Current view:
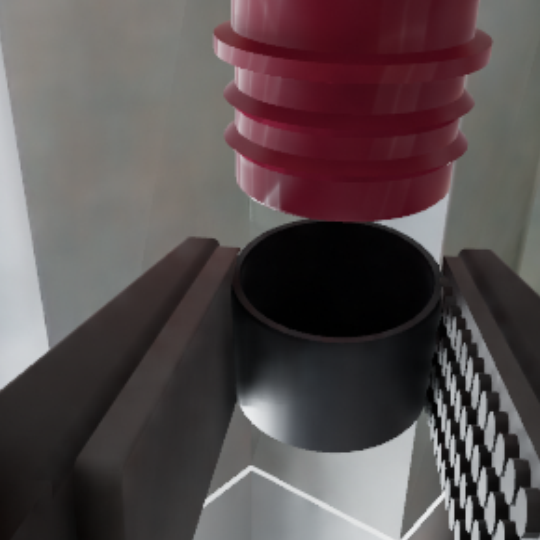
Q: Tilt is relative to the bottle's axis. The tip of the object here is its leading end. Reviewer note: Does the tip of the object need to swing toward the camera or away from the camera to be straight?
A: The tip needs to swing 10° away from the camera.
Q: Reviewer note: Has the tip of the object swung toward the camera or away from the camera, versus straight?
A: The tip has swung 10° toward the camera.
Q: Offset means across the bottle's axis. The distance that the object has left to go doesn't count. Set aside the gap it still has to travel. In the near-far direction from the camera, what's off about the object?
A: It's too far from the camera.
